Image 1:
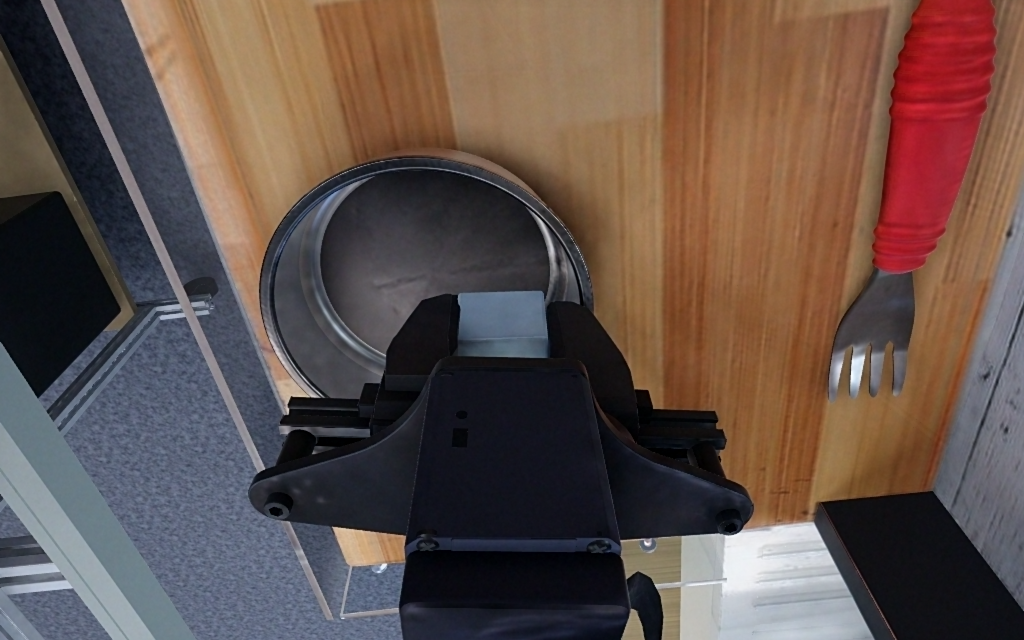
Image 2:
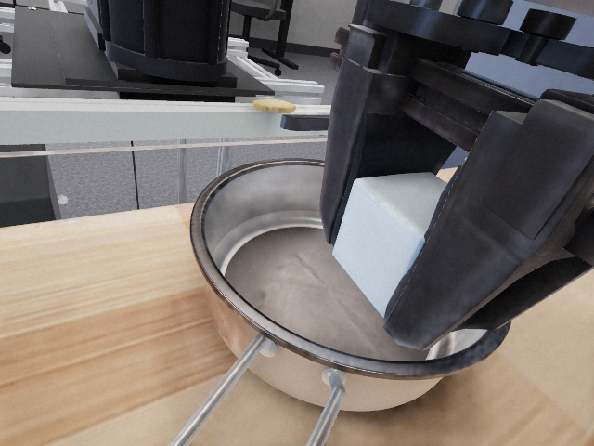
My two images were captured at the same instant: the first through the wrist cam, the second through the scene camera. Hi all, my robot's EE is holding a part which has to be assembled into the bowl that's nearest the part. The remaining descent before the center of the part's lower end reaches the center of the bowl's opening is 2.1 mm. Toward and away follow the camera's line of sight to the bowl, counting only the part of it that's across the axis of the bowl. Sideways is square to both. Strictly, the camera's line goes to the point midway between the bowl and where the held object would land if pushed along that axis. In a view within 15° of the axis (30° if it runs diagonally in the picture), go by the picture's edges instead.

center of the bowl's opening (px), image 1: (428, 319)
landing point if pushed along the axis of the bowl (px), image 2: (389, 279)
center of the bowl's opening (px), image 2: (352, 229)
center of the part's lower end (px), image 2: (392, 274)
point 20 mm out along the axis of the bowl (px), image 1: (421, 359)
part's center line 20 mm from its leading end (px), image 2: (421, 210)
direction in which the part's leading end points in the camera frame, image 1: [0.00, -0.56, 0.83]
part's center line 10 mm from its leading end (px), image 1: (502, 347)
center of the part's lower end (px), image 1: (503, 326)
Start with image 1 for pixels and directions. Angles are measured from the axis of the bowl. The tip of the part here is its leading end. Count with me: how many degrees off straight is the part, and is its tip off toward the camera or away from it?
2 degrees, toward the camera.
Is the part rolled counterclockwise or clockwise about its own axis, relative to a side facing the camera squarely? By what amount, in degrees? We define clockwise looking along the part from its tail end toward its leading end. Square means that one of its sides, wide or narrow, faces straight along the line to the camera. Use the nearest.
counterclockwise, 4°
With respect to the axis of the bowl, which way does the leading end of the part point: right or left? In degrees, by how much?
right, 1°
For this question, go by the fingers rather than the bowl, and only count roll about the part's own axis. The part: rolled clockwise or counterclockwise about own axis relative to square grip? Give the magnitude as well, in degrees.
counterclockwise, 5°
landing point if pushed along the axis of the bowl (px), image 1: (502, 323)
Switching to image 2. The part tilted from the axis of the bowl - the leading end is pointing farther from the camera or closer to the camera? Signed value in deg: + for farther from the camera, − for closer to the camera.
1
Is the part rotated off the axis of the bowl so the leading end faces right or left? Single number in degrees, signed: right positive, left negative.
2
